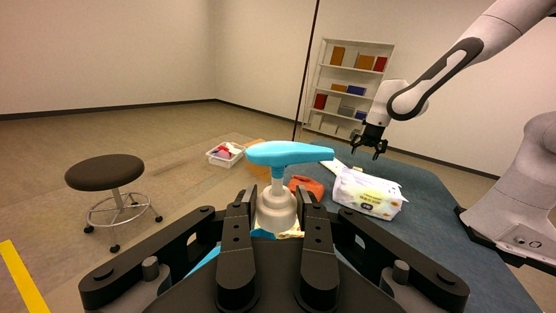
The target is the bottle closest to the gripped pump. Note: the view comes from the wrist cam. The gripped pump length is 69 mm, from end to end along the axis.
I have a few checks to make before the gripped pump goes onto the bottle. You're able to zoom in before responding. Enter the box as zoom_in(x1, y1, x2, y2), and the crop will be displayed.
zoom_in(140, 113, 340, 313)
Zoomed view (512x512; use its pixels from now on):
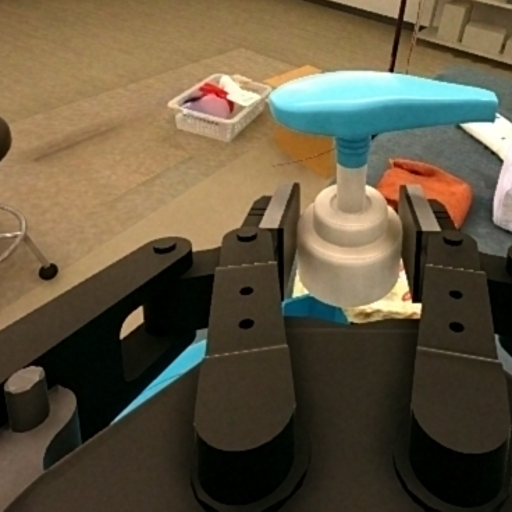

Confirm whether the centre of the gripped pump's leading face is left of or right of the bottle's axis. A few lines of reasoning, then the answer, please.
Lower end at (348, 265), bottle at (310, 327)
Gap along the axis ≈ 23.0 mm
Pushed straight on, it lands at (339, 310)
Its miss has a component of 25.1 px right
Scale that way ≈ 2.76 px/mm
Offset = 25.1 / 2.76 = 9.1 mm
Answer: right

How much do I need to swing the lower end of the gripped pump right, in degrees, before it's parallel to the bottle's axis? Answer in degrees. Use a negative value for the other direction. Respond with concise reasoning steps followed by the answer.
Lower end at (348, 265)
50 mm back along its center line: (352, 140)
If it were straight, that would be at (373, 142)
The difference has a component of 21.2 px left
At about 3.34 px/mm, that's 21.2 / 3.34 = 6.3 mm
Its back end leans asin(6.3 / 50) = 7° that way, so its lower end points right
Answer: -7

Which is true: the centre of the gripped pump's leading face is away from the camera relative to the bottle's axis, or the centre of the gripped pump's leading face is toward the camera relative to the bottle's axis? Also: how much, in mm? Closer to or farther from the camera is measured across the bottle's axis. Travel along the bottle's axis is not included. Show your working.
Lower end at (348, 265), bottle at (310, 327)
Gap along the axis ≈ 23.0 mm
Pushed straight on, it lands at (339, 310)
Its miss has a component of 22.1 px away from the camera
Scale that way ≈ 2.39 px/mm
Offset = 22.1 / 2.39 = 9.2 mm
Answer: 9.2 mm away

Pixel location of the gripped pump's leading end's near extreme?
(342, 307)

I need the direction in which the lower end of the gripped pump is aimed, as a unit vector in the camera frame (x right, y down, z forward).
[-0.03, 0.90, 0.43]

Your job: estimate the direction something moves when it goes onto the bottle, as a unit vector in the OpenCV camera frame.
[-0.15, 0.89, 0.44]

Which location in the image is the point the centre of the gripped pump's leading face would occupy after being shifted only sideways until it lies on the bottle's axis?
(318, 280)
